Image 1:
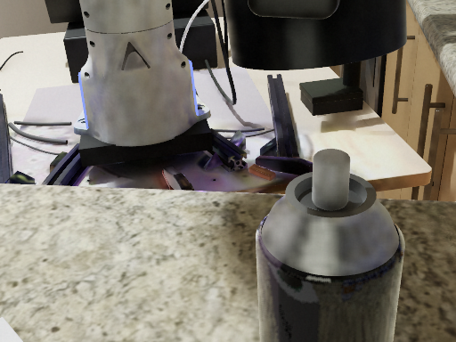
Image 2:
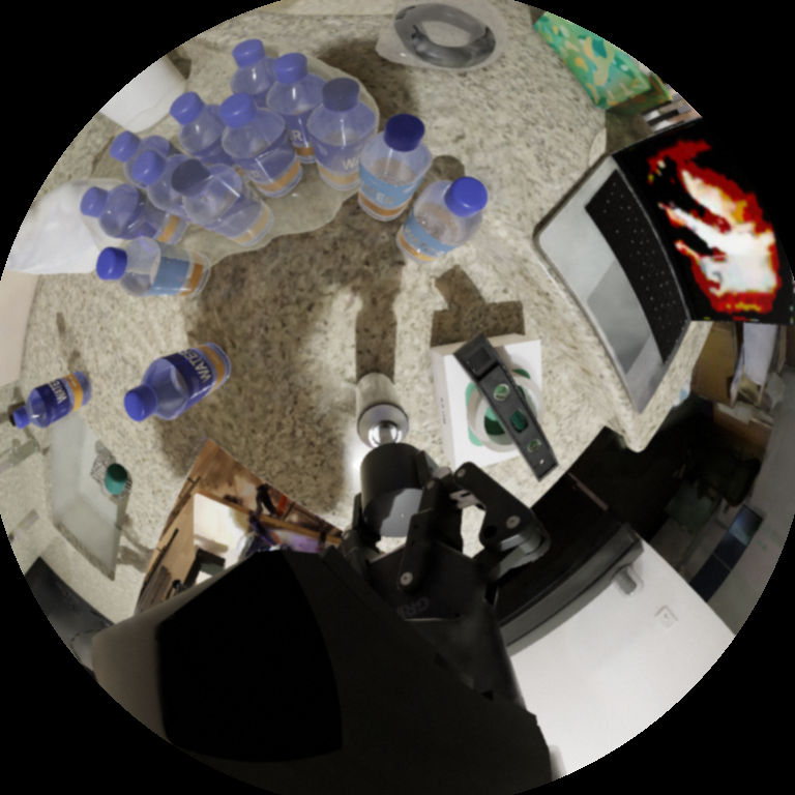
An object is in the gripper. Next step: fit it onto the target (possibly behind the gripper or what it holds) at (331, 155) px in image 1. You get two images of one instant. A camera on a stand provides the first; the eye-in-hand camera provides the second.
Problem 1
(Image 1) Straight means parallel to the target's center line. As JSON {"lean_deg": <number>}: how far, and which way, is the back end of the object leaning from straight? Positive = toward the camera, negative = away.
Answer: {"lean_deg": -6.2}
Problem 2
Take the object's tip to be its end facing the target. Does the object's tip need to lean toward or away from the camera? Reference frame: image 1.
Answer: It needs to lean away from the camera.
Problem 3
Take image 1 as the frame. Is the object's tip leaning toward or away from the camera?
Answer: It's leaning toward the camera.
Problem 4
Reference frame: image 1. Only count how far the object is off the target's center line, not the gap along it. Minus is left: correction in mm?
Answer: 5.5 mm
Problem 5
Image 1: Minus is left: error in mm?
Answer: -5.5 mm
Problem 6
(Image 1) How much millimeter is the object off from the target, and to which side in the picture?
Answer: 5.5 mm to the left
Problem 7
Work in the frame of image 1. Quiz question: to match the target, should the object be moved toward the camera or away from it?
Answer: Toward it
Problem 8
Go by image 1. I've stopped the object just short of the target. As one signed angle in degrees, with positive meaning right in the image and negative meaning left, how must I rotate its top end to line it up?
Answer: 5.6°
